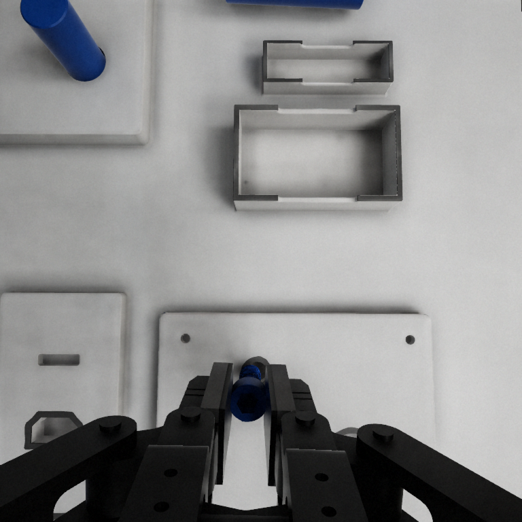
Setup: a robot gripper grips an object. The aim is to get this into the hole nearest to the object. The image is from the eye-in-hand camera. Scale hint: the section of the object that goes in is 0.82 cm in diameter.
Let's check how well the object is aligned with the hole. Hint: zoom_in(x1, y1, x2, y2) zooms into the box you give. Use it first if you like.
zoom_in(190, 340, 290, 440)
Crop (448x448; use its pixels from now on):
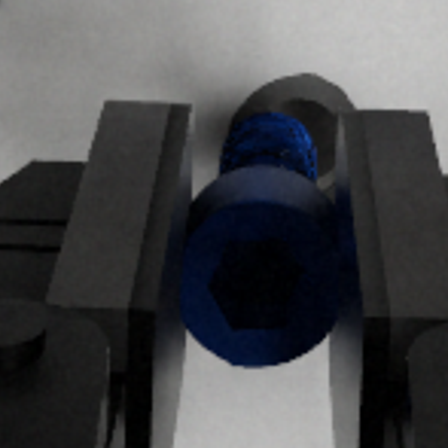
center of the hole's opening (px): (298,149)
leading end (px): (268,156)
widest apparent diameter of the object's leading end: 96 px
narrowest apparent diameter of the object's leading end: 91 px
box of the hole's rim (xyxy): [249, 99, 347, 199]
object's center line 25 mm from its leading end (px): (260,269)
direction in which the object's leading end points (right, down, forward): [0.00, -0.09, 1.00]
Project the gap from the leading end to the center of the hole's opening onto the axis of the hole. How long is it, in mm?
Hard to tell when looking along the axis: roughly 0 to 20 mm. A look from the side would settle it.
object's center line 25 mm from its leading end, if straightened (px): (259,207)
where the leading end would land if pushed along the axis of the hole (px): (269,150)
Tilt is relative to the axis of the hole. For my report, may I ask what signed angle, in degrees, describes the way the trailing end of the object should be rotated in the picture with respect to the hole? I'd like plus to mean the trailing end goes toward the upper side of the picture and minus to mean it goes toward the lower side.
+11°
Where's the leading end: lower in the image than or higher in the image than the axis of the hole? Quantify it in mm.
lower, 0.1 mm
